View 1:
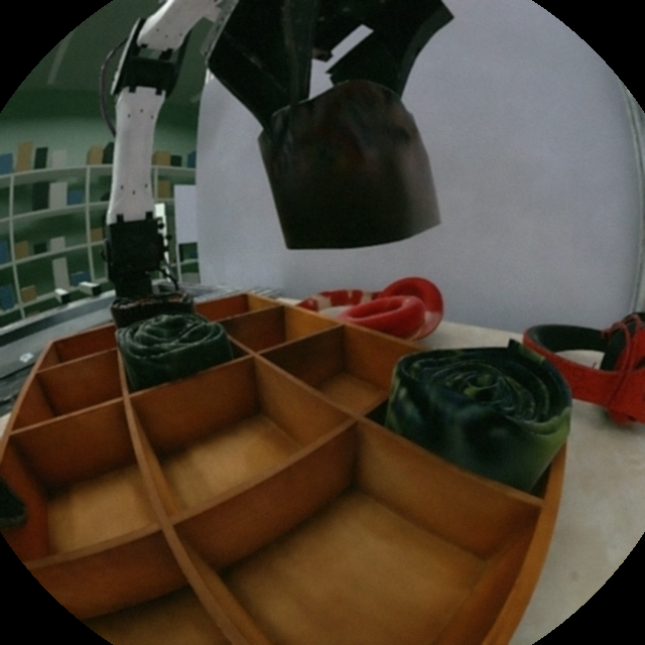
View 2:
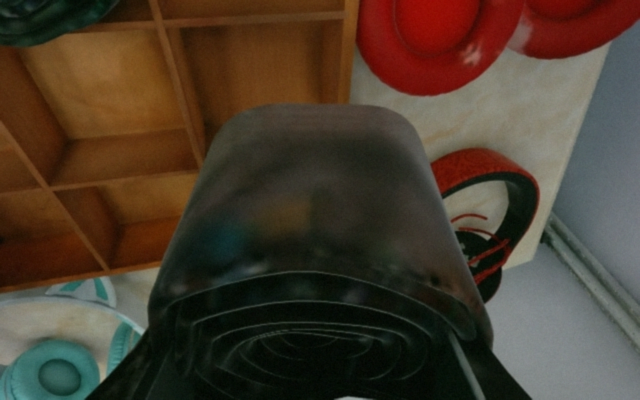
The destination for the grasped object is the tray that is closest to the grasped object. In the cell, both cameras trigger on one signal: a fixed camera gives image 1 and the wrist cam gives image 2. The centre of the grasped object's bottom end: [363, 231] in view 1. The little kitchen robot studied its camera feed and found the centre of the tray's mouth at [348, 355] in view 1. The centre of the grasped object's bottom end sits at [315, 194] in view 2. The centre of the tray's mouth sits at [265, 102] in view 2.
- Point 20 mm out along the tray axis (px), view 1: [349, 325]
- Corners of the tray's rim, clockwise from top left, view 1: [257, 354], [344, 324], [436, 354], [356, 414]
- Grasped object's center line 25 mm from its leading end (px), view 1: [355, 189]
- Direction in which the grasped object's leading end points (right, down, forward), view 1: [0.20, 0.88, 0.44]
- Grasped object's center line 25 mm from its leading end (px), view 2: [315, 242]
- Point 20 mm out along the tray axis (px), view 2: [270, 122]
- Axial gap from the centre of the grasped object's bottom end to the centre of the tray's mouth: 74.4 mm
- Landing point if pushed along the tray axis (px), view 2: [285, 99]
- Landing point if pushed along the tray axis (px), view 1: [359, 350]

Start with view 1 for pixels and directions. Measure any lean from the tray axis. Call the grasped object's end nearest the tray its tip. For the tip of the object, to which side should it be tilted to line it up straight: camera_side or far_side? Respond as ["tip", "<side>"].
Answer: ["tip", "camera_side"]

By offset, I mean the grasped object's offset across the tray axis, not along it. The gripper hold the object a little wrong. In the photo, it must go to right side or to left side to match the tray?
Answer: Left side

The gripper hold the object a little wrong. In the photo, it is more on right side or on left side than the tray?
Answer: Right side

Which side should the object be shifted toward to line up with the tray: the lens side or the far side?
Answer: the lens side

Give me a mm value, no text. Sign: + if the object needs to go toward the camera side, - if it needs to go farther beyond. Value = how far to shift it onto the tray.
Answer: 8.5

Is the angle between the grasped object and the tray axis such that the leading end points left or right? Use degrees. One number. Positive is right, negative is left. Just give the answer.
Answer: 10

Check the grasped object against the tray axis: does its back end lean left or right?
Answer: Left
